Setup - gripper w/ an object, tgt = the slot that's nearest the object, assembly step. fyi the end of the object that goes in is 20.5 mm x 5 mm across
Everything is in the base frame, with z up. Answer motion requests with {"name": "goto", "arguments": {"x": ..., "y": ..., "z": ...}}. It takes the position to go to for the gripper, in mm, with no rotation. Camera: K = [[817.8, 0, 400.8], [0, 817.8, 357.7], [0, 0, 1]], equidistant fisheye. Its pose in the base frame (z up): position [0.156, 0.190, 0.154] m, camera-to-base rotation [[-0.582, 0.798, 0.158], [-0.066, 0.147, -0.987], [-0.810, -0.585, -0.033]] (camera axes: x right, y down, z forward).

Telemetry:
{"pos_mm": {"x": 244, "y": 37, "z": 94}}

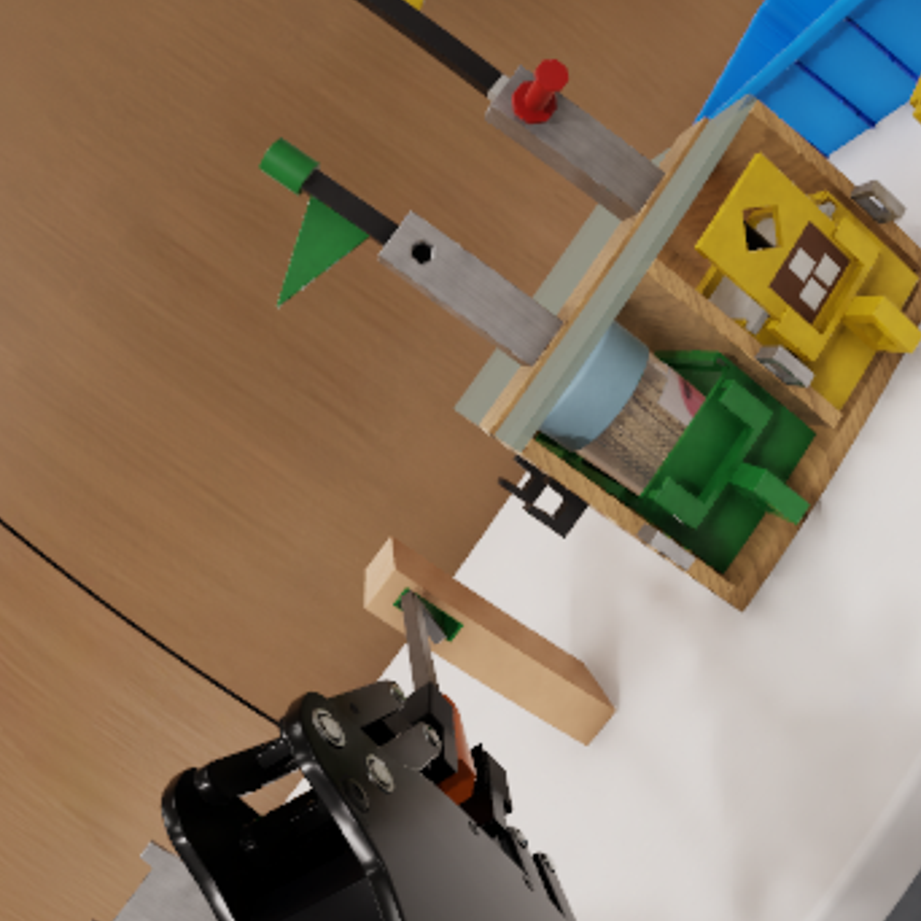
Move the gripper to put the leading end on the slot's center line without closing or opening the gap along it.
{"name": "goto", "arguments": {"x": 243, "y": 37, "z": 92}}
